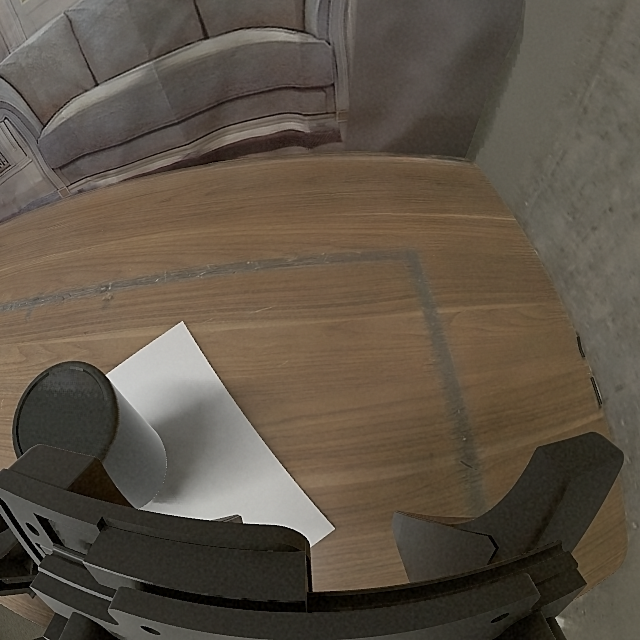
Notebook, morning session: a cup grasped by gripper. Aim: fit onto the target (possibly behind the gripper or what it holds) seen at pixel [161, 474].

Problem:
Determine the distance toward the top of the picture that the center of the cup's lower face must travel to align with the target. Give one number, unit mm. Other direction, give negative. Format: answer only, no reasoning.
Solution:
-2.5
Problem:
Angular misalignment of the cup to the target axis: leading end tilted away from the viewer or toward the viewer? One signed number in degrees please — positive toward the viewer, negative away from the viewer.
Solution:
-5
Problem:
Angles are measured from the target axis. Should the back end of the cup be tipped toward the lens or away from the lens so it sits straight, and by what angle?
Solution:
Away from the lens, 5°
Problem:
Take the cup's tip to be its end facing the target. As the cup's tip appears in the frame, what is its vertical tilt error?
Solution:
Tip tilted down
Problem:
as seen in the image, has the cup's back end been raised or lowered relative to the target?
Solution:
it's been raised.
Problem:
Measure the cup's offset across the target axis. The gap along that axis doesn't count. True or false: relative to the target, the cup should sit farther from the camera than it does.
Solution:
False
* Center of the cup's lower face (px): (121, 463)
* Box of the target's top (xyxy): [51, 320, 335, 633]
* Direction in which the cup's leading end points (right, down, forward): [-0.10, 0.63, 0.77]
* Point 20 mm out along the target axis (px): (152, 472)
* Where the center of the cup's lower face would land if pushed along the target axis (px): (144, 468)
